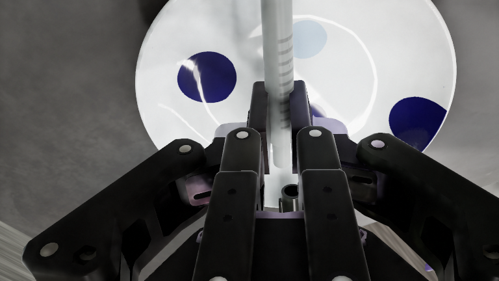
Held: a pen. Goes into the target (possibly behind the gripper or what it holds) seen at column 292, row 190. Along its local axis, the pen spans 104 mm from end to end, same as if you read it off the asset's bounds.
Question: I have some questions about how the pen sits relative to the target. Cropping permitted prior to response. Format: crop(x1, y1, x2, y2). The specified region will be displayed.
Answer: crop(210, 100, 330, 220)
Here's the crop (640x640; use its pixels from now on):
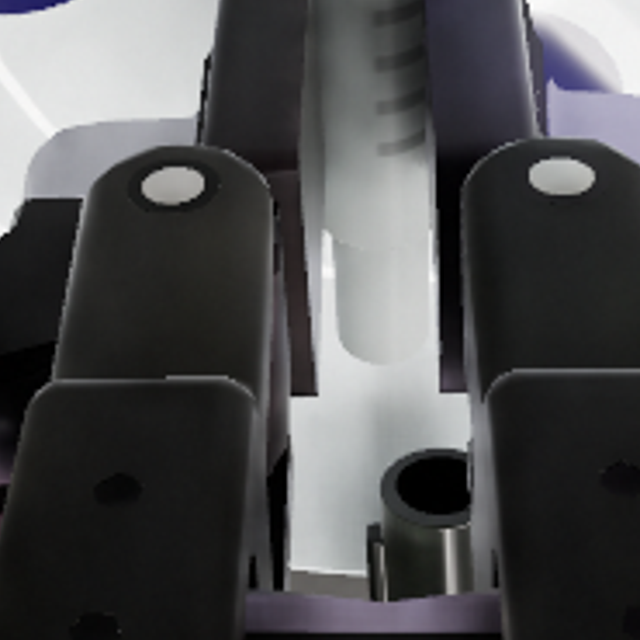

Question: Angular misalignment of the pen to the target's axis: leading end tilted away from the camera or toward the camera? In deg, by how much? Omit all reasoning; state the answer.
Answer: Away, 16°

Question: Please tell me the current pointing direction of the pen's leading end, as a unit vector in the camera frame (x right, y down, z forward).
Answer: [0.08, 0.65, 0.75]

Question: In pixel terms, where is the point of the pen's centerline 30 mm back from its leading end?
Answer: (375, 104)

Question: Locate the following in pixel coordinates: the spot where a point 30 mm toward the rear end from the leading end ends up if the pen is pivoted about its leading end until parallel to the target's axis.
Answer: (371, 42)

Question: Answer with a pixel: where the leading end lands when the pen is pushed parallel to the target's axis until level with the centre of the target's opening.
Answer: (389, 500)

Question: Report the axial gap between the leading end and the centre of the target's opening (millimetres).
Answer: 21 mm

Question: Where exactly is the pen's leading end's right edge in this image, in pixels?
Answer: (429, 326)

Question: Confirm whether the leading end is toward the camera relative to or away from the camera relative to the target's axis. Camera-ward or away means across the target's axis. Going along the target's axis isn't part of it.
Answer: Toward

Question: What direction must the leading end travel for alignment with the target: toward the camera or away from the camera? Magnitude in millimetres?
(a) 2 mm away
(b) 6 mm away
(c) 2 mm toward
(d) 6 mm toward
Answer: a

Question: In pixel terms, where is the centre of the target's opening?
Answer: (440, 485)
